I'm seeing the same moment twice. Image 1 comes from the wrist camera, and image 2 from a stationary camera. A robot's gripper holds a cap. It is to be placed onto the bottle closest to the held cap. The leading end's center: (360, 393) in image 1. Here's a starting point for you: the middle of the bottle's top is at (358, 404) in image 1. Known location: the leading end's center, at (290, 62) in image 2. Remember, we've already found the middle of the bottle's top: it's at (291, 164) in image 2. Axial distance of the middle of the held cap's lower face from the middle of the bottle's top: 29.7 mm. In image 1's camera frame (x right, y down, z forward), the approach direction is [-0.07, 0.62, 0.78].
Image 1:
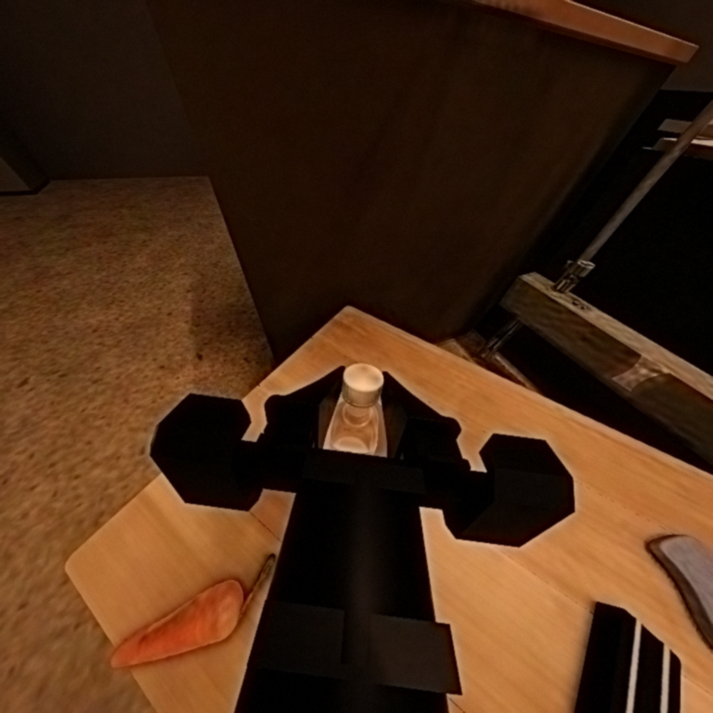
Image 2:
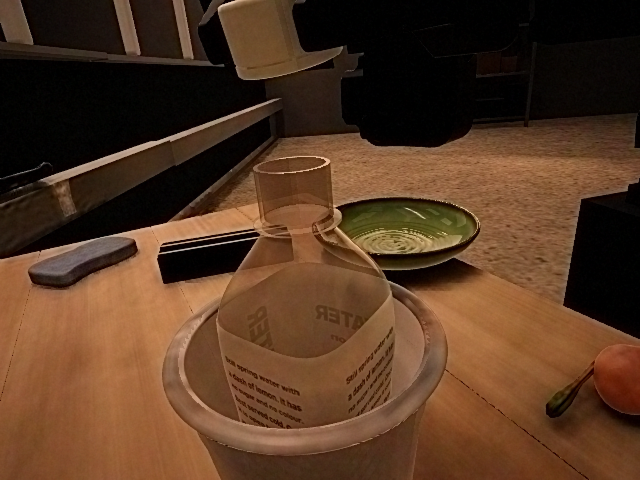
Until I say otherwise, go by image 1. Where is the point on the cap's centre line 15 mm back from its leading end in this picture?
(362, 379)
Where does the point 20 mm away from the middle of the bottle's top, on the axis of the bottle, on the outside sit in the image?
(360, 393)
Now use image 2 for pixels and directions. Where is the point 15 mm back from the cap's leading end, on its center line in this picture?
(276, 7)
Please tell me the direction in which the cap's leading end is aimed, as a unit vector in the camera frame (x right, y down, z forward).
[0.23, 0.81, 0.54]
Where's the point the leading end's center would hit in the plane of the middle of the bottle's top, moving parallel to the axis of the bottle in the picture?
(300, 161)
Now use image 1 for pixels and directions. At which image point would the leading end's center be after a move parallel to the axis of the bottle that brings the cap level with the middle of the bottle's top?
(358, 408)
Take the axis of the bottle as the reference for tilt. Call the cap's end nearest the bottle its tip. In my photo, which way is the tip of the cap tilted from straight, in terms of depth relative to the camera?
Toward the camera
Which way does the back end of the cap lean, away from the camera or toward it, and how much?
Away from the camera, 14 degrees.
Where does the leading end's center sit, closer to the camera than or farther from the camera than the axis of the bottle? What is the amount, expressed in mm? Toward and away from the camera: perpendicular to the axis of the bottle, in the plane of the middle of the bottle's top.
closer, 4.6 mm
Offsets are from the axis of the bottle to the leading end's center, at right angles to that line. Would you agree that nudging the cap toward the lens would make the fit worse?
Yes
